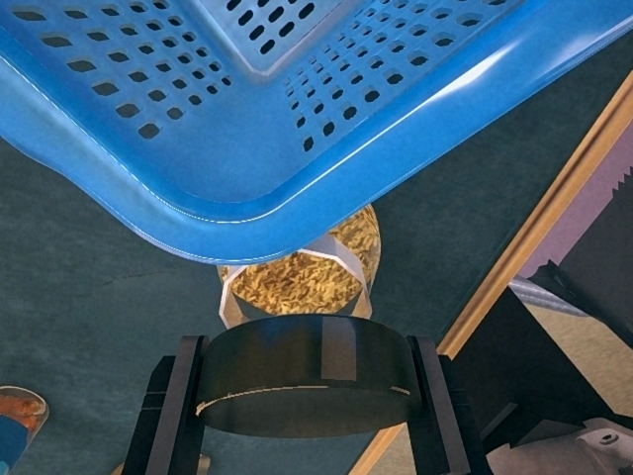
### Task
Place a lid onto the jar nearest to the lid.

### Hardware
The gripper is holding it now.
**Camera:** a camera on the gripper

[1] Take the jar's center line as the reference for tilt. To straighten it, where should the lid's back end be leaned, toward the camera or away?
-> It should be leaned toward the camera.

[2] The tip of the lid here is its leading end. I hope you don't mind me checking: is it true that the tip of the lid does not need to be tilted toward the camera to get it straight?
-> Yes

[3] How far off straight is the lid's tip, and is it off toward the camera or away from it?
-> 20°, toward the camera

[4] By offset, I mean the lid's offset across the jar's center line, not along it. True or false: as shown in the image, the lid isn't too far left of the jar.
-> True

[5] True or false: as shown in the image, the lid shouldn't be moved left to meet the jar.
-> False
